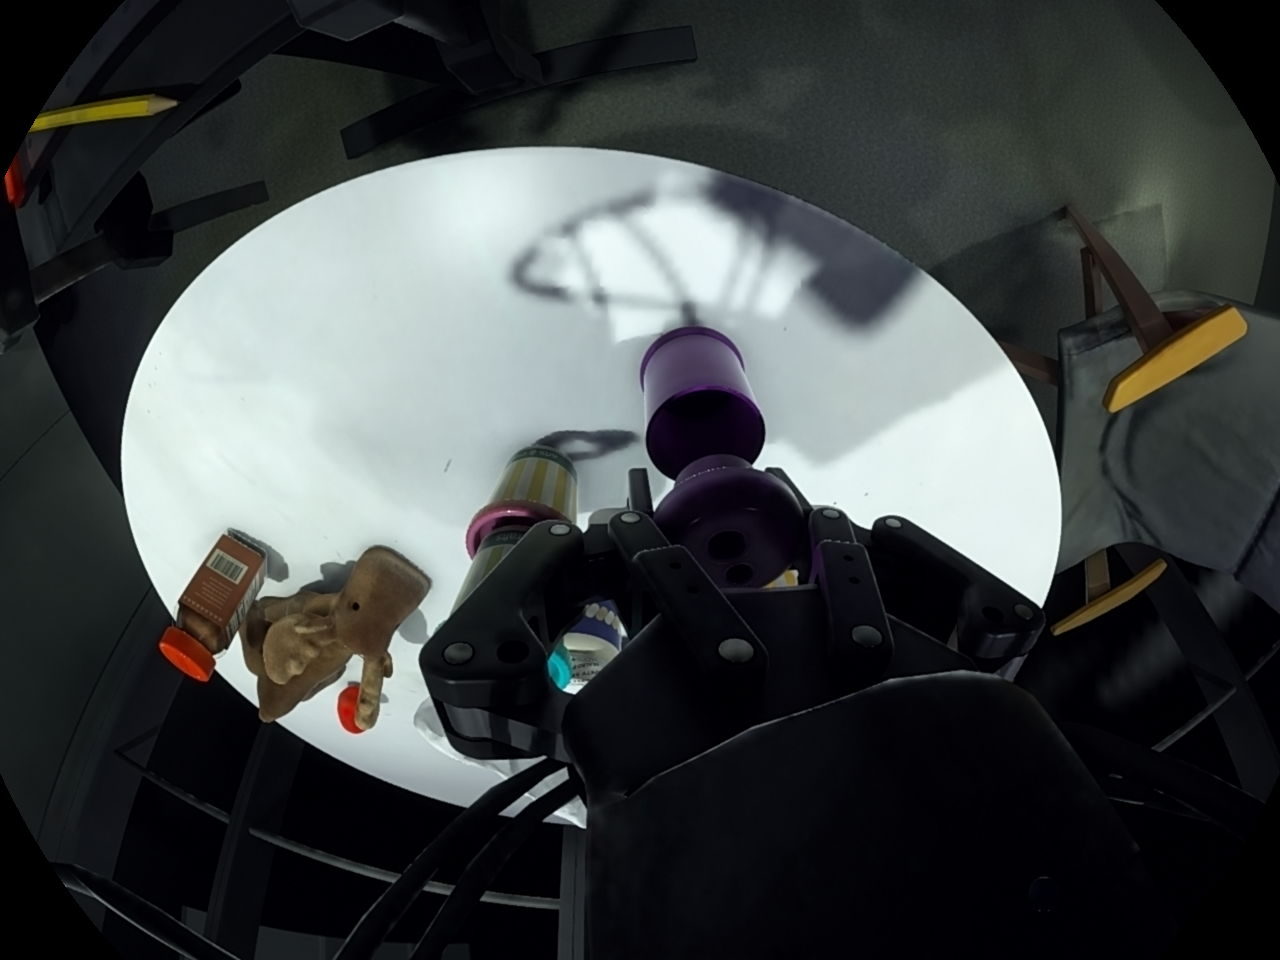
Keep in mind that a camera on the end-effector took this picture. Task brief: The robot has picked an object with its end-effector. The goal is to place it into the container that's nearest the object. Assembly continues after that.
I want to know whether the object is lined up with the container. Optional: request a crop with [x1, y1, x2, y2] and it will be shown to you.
[530, 360, 830, 660]
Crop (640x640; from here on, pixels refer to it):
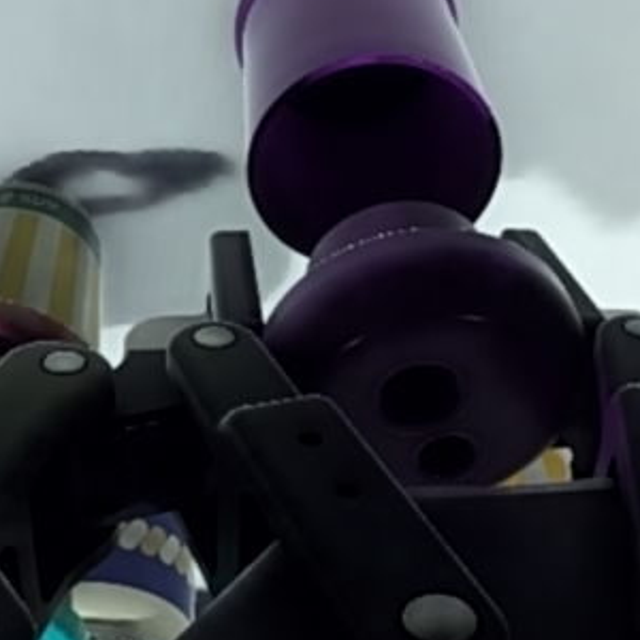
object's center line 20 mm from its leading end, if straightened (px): (415, 371)
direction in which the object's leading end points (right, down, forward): [-0.03, -0.60, 0.80]
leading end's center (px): (398, 279)
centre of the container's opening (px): (376, 170)

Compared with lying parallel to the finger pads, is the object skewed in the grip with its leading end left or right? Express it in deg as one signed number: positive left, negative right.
-1
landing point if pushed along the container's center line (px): (382, 203)

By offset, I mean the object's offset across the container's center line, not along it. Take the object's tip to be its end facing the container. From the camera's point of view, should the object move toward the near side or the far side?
Toward the near side.

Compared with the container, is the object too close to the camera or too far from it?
Too far

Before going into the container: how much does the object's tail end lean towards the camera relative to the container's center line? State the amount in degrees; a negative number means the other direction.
0
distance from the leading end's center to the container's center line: 0.7 cm
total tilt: 2°
